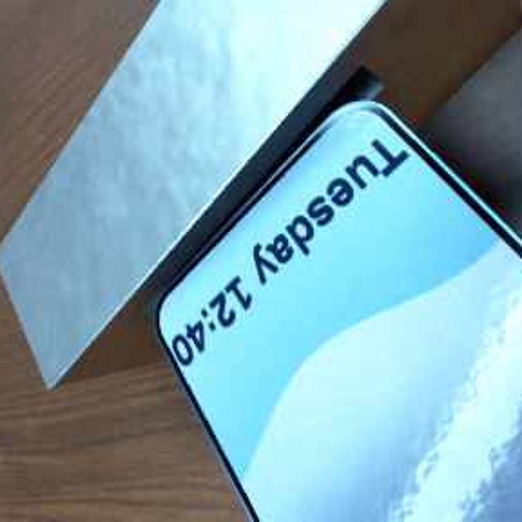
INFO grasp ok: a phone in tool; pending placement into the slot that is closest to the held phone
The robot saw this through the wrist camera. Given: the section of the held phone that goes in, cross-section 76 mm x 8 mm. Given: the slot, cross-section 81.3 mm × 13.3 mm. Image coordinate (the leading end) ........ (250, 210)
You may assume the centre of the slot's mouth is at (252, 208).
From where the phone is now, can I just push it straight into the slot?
Not yet. Swing the phone's tail end 2° away from the camera, pivoting on its leading end. Turn it 5° counterclockwise, as seen from its tail end. Then slide it straight in.
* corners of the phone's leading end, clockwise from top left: (345, 97), (359, 110), (174, 299), (152, 299)
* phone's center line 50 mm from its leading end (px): (382, 396)
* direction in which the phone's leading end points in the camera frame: [-0.53, -0.73, 0.43]
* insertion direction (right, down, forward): [-0.54, -0.74, 0.40]
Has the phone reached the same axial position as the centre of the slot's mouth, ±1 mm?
yes
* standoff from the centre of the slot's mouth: 1 mm
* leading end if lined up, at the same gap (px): (253, 211)
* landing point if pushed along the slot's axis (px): (248, 208)
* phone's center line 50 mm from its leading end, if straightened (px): (383, 396)
